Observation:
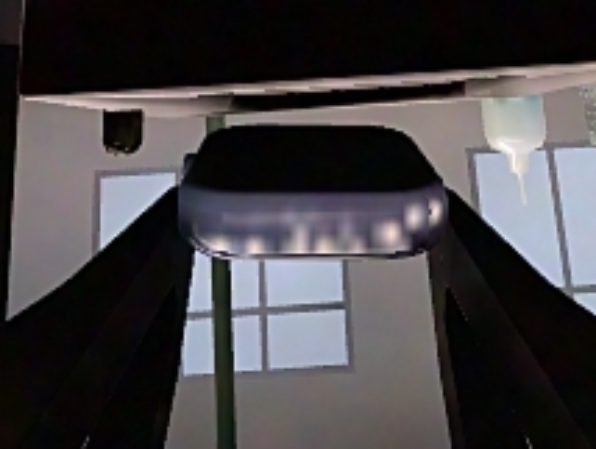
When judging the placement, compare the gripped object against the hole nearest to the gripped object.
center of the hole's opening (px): (353, 97)
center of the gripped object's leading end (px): (311, 151)
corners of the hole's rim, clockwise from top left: (176, 96), (542, 73), (467, 97), (232, 112)
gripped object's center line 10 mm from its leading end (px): (310, 212)
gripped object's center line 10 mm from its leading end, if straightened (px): (314, 215)
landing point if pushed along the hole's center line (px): (308, 100)
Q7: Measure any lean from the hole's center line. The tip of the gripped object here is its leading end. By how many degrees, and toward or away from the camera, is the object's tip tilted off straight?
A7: 13 degrees, toward the camera.
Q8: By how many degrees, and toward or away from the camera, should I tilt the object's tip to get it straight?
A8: 13 degrees, away from the camera.
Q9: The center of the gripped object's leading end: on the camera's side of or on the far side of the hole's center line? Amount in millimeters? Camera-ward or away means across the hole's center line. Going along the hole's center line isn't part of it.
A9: Hard to tell from this view: somewhere between 16.0 mm to the camera's side and 12.0 mm to the far side. I'd look again from closer, or from another side.
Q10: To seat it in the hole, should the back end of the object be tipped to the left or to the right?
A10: right
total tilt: 14 degrees
